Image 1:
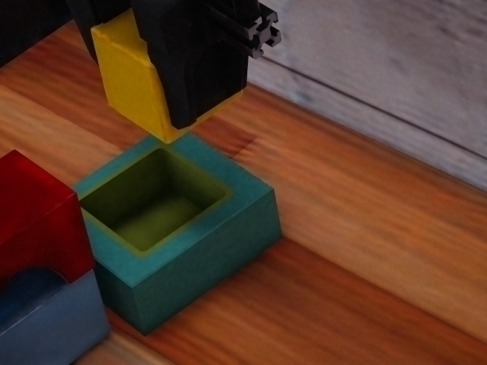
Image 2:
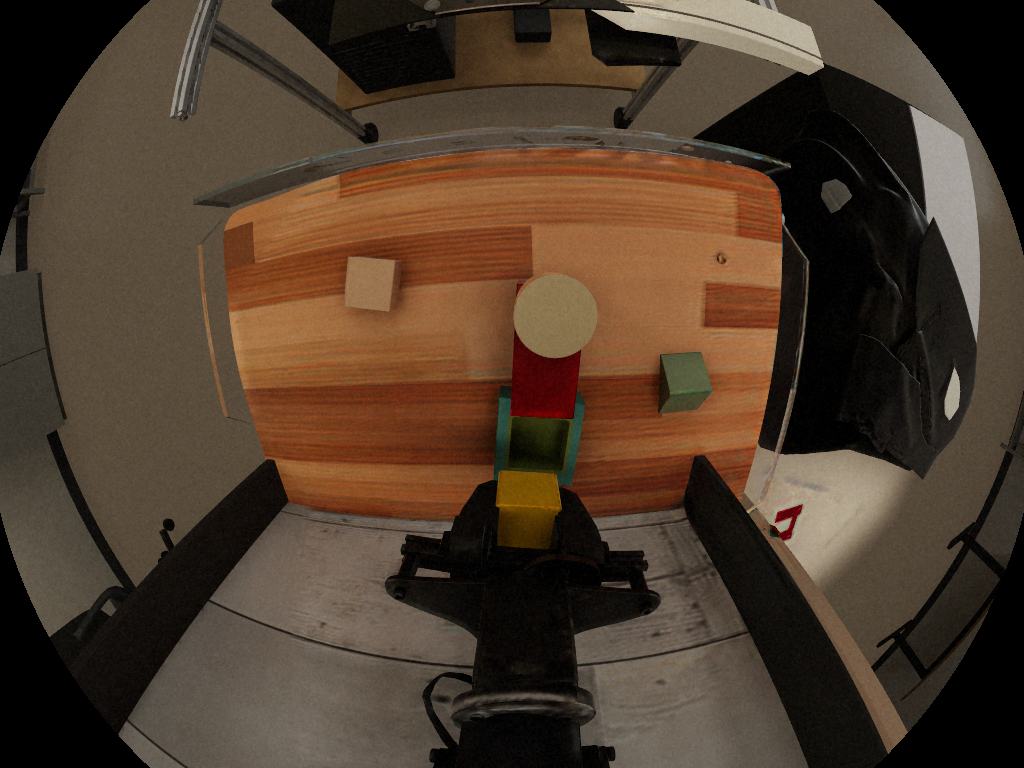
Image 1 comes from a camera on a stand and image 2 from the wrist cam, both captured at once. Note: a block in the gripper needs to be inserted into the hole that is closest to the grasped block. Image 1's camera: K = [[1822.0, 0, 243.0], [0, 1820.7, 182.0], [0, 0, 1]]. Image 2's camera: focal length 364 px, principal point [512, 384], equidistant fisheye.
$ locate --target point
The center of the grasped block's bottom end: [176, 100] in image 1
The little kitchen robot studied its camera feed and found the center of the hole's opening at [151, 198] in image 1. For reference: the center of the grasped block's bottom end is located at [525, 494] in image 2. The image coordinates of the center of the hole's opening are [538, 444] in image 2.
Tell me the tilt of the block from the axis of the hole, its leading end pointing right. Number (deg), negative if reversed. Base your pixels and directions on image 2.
0
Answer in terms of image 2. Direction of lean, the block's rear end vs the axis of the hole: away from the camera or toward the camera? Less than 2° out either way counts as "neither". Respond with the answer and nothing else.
neither
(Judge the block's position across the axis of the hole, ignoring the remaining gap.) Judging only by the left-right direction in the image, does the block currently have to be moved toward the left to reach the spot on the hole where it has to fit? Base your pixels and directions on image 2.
No
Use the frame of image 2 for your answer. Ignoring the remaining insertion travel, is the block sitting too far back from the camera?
Yes.
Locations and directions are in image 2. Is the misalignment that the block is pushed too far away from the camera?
Yes
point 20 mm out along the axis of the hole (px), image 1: [139, 149]
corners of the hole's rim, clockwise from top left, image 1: [75, 203], [160, 146], [228, 193], [142, 253]
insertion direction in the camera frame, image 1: [0.14, 0.73, 0.67]
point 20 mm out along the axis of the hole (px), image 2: [539, 462]
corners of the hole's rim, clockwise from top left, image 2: [512, 416], [570, 420], [562, 470], [508, 467]
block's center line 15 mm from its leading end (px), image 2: [525, 512]
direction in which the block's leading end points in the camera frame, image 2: [0.02, -0.32, 0.95]
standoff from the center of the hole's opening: 0.0348 m
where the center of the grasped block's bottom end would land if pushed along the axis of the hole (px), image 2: [525, 461]
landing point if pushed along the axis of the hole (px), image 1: [195, 187]
